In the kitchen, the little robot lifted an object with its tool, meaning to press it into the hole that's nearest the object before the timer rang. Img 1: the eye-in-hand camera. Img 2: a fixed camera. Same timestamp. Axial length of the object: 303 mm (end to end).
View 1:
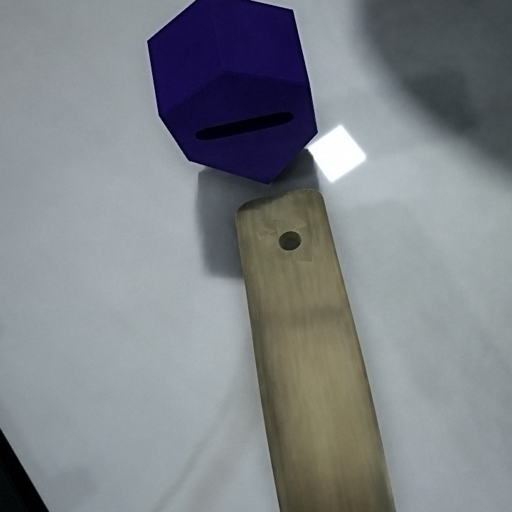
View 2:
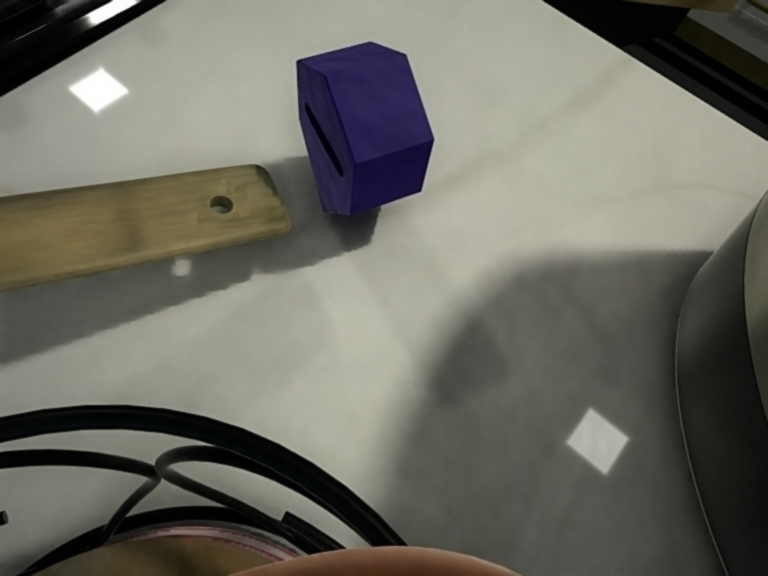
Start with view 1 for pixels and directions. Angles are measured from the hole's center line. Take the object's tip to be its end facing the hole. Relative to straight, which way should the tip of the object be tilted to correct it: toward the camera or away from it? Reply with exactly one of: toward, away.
toward
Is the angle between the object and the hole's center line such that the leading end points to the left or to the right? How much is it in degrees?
1° right
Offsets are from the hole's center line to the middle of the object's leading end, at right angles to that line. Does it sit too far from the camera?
Yes.
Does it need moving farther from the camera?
No.
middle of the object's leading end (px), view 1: (277, 199)
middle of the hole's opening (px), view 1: (244, 126)
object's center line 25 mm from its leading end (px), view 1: (291, 268)
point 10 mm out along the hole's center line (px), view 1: (251, 158)
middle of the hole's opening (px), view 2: (323, 139)
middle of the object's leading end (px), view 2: (277, 197)
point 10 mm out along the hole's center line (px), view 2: (290, 149)
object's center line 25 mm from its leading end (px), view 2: (192, 210)
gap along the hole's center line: 16.4 mm
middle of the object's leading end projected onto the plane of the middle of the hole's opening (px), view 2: (328, 180)
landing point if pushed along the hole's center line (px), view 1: (267, 150)
